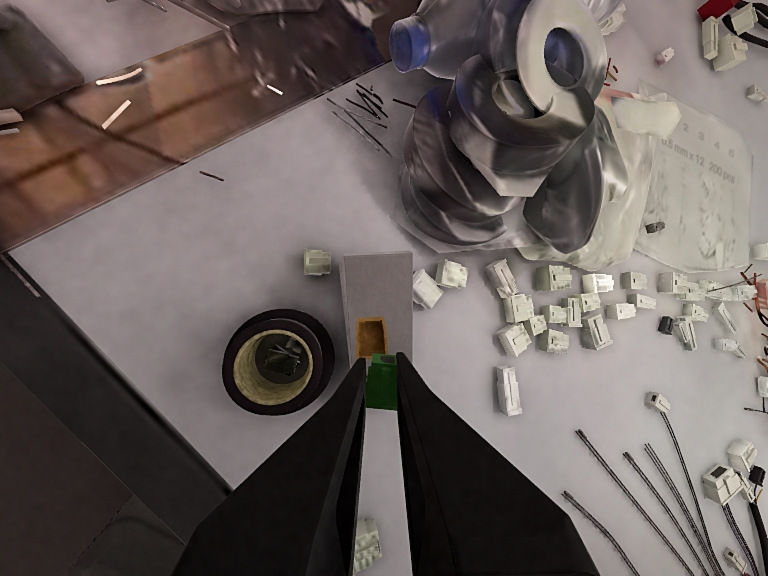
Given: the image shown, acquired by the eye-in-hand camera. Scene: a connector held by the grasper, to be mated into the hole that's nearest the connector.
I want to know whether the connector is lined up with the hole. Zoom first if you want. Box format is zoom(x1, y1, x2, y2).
zoom(310, 280, 440, 410)
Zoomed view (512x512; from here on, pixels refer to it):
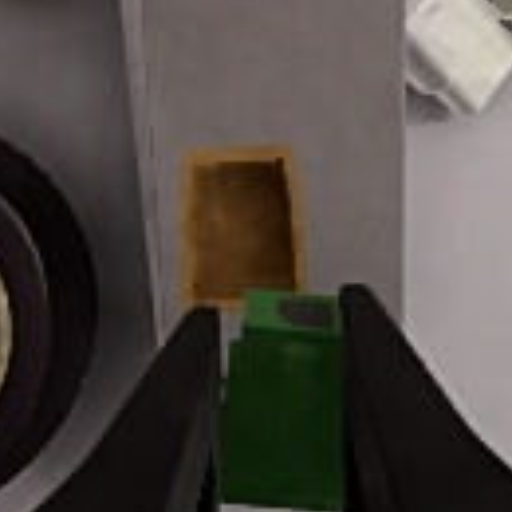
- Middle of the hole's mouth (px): (242, 231)
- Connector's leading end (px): (289, 372)
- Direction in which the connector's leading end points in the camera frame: [-0.01, -0.28, 0.96]
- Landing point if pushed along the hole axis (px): (263, 229)
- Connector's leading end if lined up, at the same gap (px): (260, 374)
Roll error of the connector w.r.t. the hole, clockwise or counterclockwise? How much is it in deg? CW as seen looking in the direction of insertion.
Clockwise, 8.9°
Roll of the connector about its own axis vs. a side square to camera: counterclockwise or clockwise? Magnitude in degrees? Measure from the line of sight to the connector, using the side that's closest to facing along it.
Clockwise, 8.2°
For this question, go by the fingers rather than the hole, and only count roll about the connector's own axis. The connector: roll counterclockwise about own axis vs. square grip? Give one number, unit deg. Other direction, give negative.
-7.8
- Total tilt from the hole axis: 5.3°
